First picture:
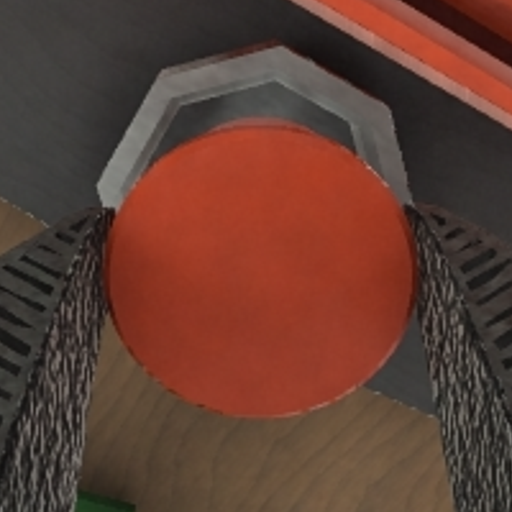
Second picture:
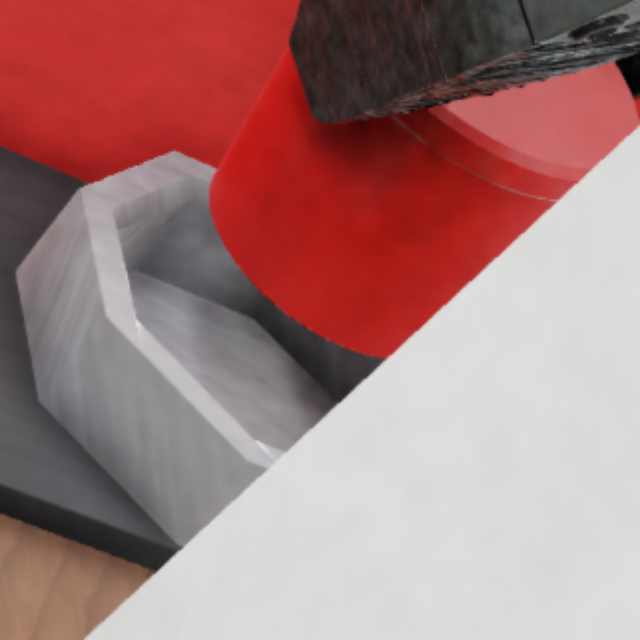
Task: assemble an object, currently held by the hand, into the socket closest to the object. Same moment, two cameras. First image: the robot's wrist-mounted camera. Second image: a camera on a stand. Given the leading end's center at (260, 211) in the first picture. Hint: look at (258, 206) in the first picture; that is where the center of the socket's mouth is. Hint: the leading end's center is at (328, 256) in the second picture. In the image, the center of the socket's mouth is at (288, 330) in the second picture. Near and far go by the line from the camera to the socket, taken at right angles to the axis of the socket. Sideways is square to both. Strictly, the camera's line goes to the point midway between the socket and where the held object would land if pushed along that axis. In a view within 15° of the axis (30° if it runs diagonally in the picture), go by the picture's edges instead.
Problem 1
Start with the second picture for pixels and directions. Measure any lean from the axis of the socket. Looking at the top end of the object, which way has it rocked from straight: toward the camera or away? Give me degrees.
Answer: Toward the camera, 2.8°
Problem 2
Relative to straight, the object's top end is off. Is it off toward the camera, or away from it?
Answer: toward
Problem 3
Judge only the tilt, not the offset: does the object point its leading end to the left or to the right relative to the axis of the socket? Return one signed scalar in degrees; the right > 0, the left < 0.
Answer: +1.4
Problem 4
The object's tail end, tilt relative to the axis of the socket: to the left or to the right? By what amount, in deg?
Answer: left, 1.4 degrees
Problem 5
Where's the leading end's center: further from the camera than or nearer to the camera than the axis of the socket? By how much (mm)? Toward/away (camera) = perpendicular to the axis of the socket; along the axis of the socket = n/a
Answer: further, 1 mm
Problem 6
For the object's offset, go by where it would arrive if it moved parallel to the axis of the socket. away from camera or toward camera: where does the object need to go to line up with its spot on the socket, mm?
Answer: toward camera, 1 mm
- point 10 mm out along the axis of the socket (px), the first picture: (261, 222)
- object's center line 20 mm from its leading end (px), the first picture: (260, 250)
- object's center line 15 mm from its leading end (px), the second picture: (399, 164)
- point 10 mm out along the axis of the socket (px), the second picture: (337, 270)
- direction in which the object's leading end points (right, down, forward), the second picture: [-0.50, 0.69, 0.52]
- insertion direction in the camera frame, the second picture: [-0.54, 0.69, 0.48]
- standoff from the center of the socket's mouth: 10 mm
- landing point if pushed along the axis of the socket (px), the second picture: (277, 317)
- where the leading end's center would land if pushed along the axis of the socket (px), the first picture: (257, 195)
